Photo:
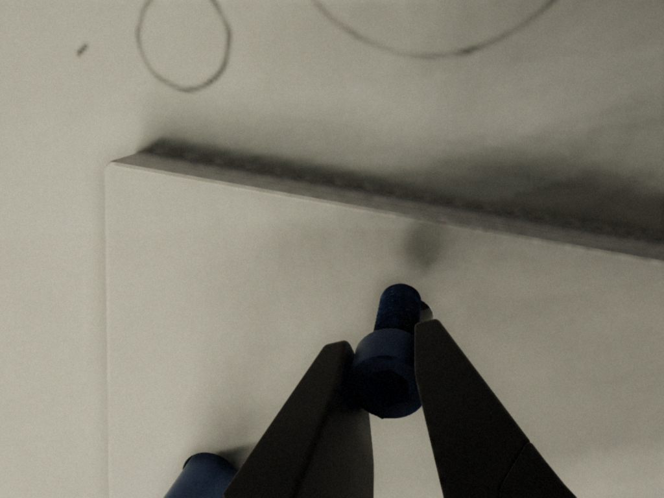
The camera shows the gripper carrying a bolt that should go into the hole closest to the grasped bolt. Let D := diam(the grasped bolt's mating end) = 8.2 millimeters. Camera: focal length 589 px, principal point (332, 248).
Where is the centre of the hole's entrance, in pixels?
(412, 317)

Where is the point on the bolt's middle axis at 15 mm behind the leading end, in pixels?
(394, 341)

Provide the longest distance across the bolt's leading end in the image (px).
41

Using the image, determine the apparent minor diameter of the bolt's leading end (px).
35

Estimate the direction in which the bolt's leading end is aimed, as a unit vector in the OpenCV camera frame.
[0.18, -0.42, 0.89]

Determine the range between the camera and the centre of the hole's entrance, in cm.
13.1 cm

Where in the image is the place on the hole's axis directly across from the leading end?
(408, 333)

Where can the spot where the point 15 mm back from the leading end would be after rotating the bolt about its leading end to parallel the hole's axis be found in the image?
(391, 332)

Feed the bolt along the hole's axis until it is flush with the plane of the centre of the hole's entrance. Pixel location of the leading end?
(405, 285)

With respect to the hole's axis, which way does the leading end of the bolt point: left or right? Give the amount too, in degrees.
4° left

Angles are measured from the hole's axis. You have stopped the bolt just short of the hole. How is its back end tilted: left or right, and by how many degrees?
Right, 4°

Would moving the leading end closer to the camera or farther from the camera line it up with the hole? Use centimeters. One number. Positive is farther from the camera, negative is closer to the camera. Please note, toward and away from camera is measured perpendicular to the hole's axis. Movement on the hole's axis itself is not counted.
0.69

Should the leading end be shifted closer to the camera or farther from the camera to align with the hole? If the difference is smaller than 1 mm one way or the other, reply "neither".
Farther

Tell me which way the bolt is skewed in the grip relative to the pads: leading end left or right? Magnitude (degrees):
4° right

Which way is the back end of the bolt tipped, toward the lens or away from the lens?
Away from the lens

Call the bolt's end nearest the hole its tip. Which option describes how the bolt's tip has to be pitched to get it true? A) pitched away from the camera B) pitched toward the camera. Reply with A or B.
A
